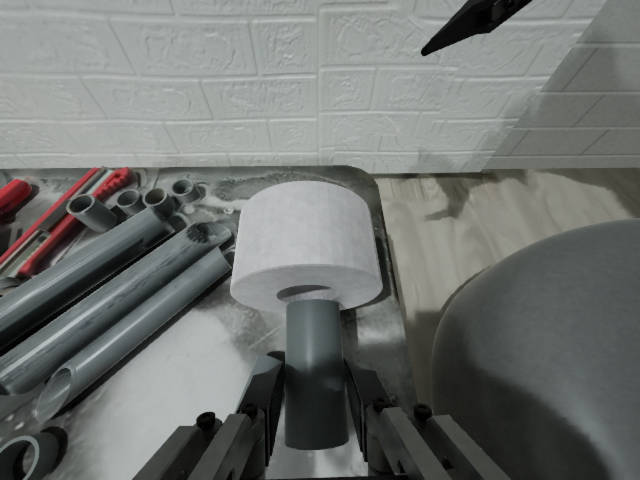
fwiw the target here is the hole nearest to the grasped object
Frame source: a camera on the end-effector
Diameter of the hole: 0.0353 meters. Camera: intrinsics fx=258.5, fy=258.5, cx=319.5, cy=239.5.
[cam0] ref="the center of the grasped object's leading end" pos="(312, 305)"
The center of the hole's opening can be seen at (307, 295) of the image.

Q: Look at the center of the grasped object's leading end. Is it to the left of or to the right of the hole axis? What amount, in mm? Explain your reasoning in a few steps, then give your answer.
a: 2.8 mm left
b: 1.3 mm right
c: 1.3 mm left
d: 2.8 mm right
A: Leading end at (312, 305), hole at (307, 295)
Gap along the axis ≈ 1.3 mm
Pushed straight in, it lands at (312, 303)
Its miss has a component of 4.7 px right
Scale that way ≈ 1.67 px/mm
Offset = 4.7 / 1.67 = 2.8 mm
=> d
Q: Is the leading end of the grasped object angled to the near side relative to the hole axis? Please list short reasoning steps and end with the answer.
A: If it were straight, the grasped object would be seen about 74° from end-on
It's seen about 78° from end-on
Its back end leans 78 - 74 = 4° to the far side, so its leading end points to the near side
=> Yes
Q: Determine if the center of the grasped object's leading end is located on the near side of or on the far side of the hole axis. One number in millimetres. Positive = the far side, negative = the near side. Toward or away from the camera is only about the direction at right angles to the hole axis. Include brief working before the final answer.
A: Leading end at (312, 305), hole at (307, 295)
Gap along the axis ≈ 1.3 mm
Pushed straight in, it lands at (312, 303)
Its miss has a component of 7.9 px to the far side
Scale that way ≈ 0.5 px/mm
Offset = 7.9 / 0.5 = 15.8 mm
=> 15.8
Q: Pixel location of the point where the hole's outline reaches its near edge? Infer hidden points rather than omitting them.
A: (307, 284)
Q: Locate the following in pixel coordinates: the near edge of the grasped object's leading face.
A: (312, 299)
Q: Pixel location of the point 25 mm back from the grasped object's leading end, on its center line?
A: (314, 349)
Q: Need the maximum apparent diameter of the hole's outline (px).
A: 62
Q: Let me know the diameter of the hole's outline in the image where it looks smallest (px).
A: 19
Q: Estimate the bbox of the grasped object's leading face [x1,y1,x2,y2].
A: [286, 299, 338, 310]
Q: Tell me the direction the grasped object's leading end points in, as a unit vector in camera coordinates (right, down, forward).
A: [-0.04, -0.90, 0.44]
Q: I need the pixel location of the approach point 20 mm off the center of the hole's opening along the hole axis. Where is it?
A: (308, 332)
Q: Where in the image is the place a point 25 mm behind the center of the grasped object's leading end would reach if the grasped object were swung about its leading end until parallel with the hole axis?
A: (313, 348)
